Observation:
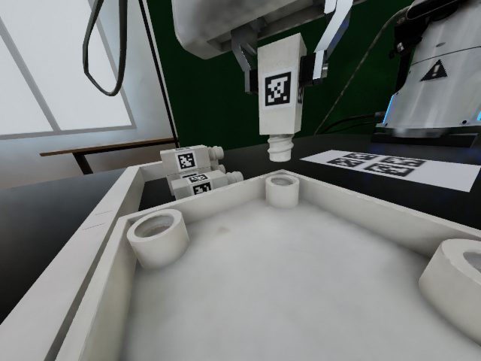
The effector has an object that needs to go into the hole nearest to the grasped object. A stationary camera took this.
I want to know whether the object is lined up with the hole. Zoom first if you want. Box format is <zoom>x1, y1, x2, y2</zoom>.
<zoom>200, 50, 360, 210</zoom>
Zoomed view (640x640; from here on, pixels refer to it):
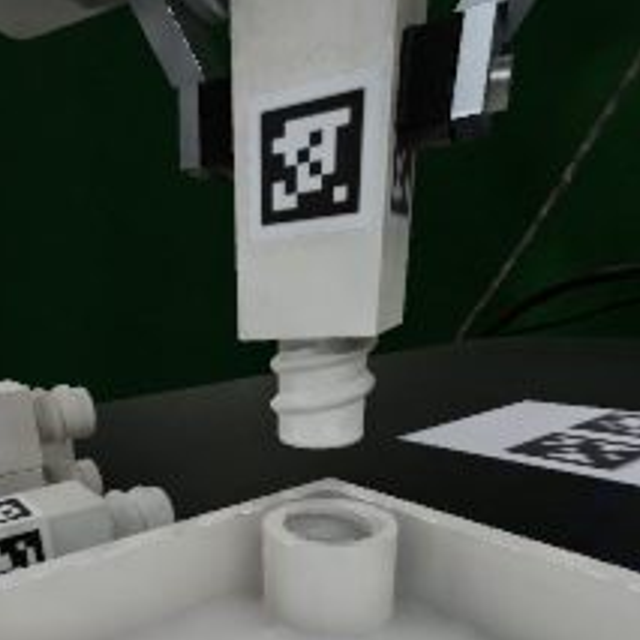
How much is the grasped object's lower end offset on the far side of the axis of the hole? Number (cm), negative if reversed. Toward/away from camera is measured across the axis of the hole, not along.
0.91
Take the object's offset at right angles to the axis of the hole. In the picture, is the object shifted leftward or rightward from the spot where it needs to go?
It's shifted leftward.
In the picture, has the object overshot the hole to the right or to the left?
It has overshot to the left.
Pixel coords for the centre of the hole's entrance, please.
(330, 522)
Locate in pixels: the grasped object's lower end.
(319, 439)
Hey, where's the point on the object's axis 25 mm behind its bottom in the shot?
(322, 334)
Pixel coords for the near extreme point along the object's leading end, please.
(319, 450)
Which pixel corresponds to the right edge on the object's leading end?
(362, 438)
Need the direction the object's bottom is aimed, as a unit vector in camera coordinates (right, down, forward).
[0.08, 0.92, 0.38]
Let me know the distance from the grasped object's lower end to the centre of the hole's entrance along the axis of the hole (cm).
1.89
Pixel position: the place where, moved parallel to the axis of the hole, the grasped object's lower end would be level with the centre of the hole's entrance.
(318, 509)
